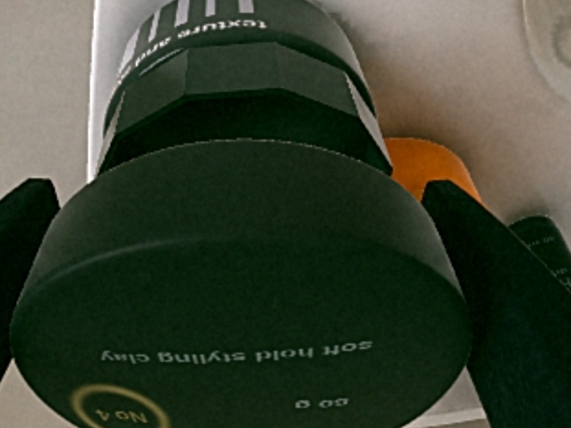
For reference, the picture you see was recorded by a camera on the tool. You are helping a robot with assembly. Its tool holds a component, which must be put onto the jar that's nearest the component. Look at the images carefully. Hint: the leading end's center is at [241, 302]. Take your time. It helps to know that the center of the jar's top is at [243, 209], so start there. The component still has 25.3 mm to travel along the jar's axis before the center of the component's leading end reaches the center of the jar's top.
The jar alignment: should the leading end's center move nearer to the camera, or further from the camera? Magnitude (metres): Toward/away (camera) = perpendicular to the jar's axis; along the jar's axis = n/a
Further, 0.0032 m

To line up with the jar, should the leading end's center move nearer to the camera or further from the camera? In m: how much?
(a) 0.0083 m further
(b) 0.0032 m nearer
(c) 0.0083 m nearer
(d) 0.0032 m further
d

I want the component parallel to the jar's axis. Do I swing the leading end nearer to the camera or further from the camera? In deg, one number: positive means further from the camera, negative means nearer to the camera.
-8

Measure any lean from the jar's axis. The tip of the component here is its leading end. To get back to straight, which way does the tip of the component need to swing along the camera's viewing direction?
Toward the camera
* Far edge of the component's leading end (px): [243, 394]
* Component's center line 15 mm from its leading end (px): [240, 372]
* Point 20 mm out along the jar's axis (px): [245, 287]
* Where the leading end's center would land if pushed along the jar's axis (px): [238, 199]
